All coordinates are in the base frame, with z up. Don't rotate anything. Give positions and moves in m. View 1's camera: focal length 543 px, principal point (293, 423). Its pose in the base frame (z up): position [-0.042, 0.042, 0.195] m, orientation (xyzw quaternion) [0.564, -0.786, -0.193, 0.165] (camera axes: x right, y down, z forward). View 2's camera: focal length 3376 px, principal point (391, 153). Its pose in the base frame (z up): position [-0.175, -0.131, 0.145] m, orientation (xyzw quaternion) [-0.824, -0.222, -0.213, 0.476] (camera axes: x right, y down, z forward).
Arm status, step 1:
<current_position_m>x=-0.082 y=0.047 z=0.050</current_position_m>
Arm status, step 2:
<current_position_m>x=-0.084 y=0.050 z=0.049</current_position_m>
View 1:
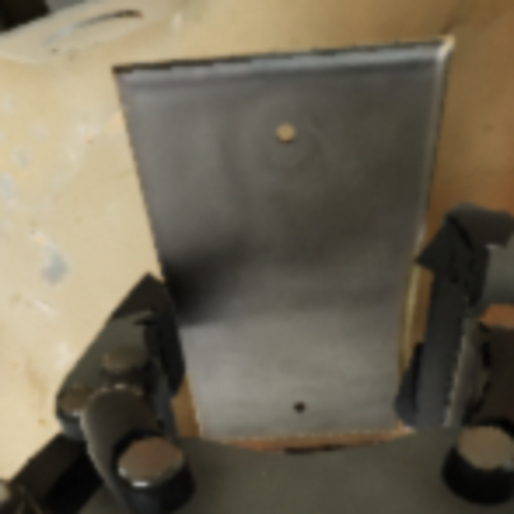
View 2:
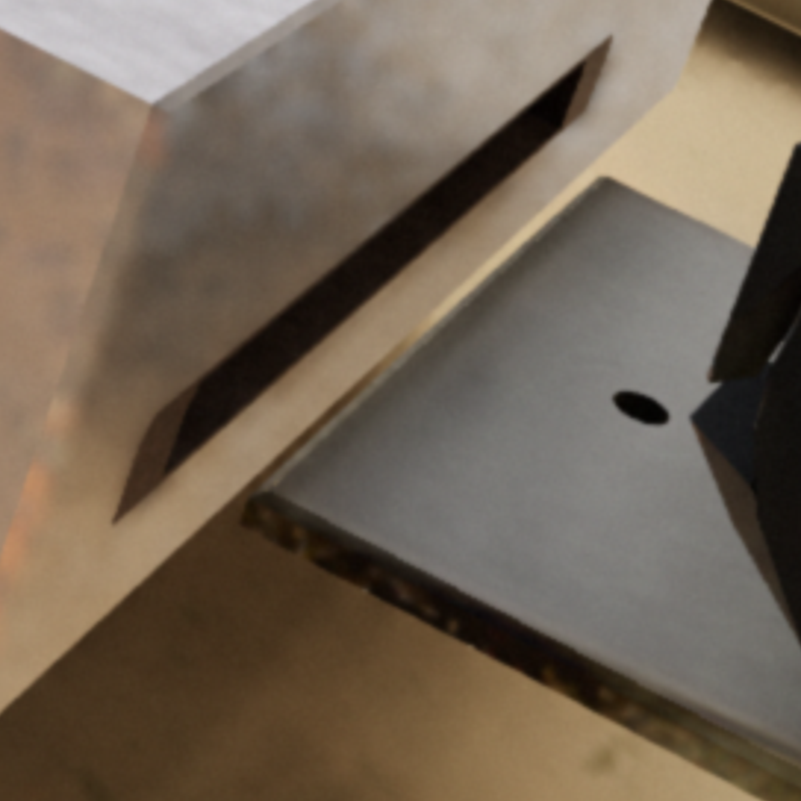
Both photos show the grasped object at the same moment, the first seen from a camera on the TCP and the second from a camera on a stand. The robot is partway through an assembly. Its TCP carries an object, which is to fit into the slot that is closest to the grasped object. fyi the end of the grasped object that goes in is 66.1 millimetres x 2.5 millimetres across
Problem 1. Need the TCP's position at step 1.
x=-0.082 y=0.047 z=0.050

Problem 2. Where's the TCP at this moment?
x=-0.084 y=0.050 z=0.049

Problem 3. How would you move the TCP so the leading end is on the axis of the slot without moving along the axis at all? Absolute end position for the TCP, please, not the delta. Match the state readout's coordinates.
x=-0.086 y=0.048 z=0.054
